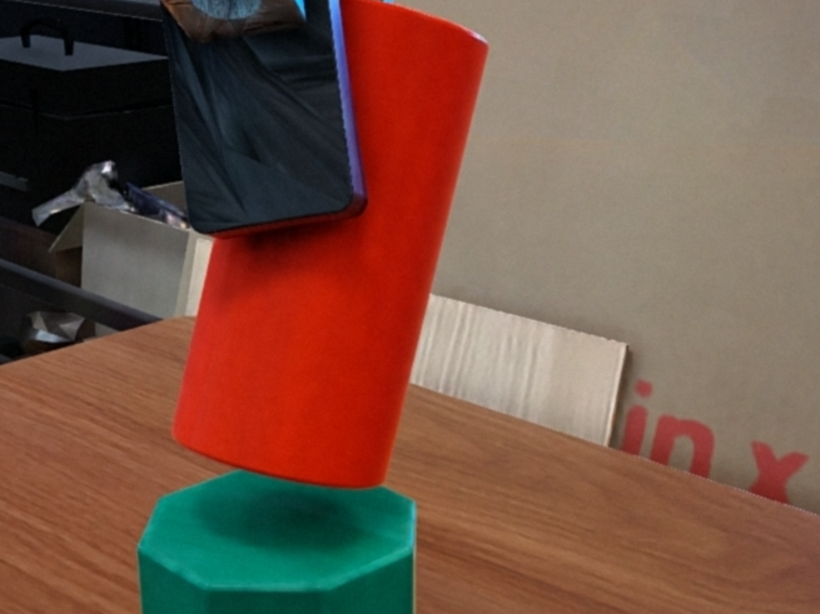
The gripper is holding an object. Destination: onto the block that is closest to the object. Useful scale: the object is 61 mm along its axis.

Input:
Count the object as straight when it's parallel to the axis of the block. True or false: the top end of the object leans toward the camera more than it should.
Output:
False

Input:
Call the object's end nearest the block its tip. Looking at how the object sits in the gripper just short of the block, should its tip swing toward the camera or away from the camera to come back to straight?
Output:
Its tip should swing 12.9° away from the camera.

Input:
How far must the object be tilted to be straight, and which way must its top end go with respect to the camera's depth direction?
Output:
12.9 degrees, top end toward the camera

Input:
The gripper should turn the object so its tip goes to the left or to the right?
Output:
So the tip goes to the right.

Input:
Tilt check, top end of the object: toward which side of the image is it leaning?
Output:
Right

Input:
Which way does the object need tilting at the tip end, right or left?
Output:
Right
